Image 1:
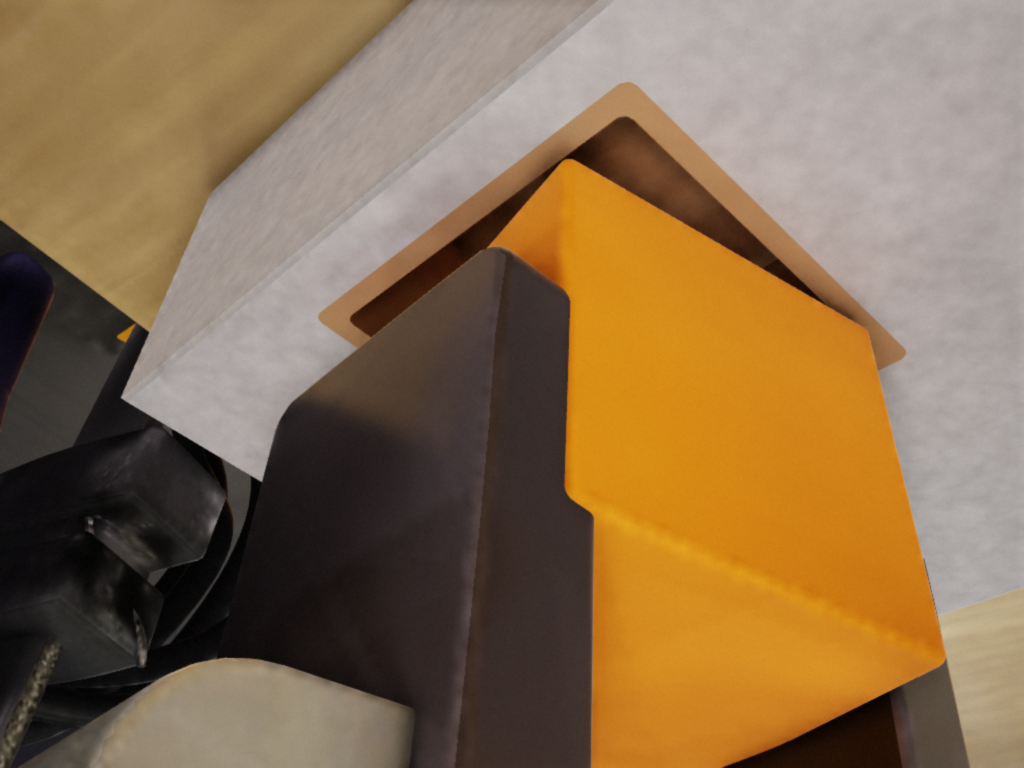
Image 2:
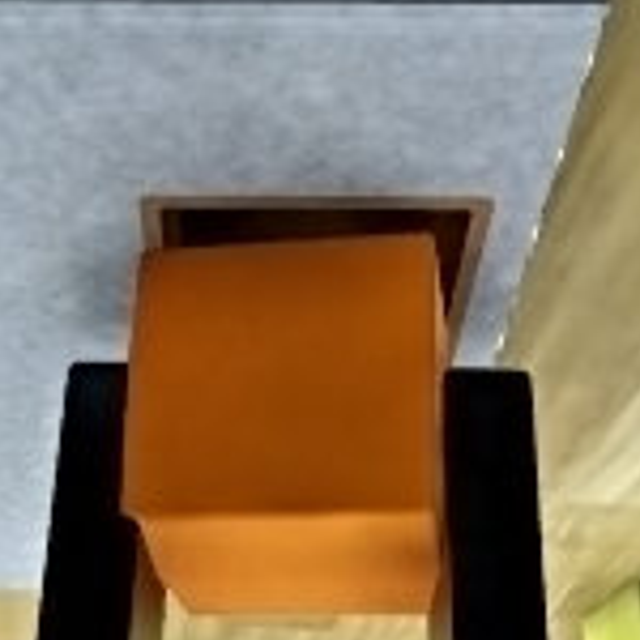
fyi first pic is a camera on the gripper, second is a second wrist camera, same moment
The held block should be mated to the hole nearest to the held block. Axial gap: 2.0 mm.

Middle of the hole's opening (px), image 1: [606, 335]
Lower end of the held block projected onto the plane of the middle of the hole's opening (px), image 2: [306, 296]

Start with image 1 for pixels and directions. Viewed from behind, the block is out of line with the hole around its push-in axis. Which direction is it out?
Counterclockwise

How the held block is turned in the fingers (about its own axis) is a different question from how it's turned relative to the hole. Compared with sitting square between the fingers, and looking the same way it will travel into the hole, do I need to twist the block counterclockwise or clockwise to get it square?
clockwise

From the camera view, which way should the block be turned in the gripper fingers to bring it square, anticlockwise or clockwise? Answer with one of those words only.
clockwise
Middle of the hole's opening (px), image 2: [309, 297]
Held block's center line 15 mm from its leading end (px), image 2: [300, 458]

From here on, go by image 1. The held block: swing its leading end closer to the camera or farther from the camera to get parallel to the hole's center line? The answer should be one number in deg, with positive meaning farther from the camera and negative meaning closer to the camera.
0
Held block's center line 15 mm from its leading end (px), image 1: [611, 529]
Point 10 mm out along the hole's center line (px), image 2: [310, 387]
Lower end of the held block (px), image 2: [306, 314]
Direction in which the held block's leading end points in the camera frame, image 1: [0.04, -0.74, 0.67]

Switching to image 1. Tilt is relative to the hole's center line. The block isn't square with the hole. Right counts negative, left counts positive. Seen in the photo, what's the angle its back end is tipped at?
-4°

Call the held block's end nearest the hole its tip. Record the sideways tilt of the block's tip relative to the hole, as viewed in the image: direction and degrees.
Left, 4°
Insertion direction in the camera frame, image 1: [0.10, -0.74, 0.67]
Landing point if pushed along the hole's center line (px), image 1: [608, 338]
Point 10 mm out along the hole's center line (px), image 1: [599, 441]
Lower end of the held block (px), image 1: [607, 358]
